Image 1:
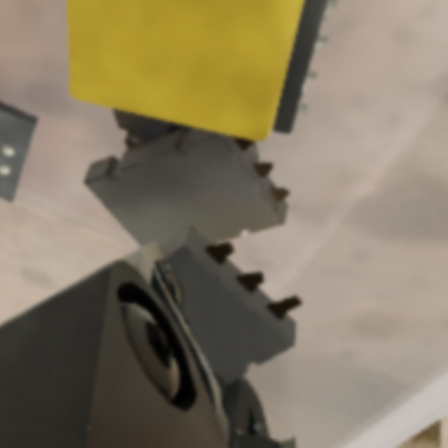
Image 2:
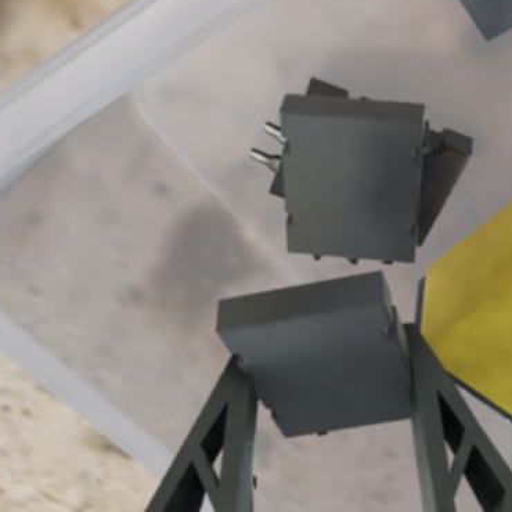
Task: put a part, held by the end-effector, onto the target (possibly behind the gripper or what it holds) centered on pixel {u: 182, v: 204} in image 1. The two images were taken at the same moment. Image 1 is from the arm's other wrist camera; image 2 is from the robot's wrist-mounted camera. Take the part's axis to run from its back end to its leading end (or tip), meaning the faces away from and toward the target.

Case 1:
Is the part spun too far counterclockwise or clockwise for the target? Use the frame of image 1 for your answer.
Counterclockwise
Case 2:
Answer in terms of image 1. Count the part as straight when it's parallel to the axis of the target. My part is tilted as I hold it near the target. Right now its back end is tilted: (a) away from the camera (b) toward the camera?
b
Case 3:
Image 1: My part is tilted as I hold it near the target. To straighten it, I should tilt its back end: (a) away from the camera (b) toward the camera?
a
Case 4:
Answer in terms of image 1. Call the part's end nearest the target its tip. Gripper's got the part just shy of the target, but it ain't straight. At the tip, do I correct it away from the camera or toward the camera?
Toward
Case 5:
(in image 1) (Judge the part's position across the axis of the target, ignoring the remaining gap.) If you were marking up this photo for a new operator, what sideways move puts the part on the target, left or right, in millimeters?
Left, 4 mm
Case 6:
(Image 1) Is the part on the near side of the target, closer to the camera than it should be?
Yes
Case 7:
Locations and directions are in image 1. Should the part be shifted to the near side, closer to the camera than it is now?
No
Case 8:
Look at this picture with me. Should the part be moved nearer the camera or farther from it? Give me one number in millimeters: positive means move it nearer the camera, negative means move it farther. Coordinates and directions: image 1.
-4 mm
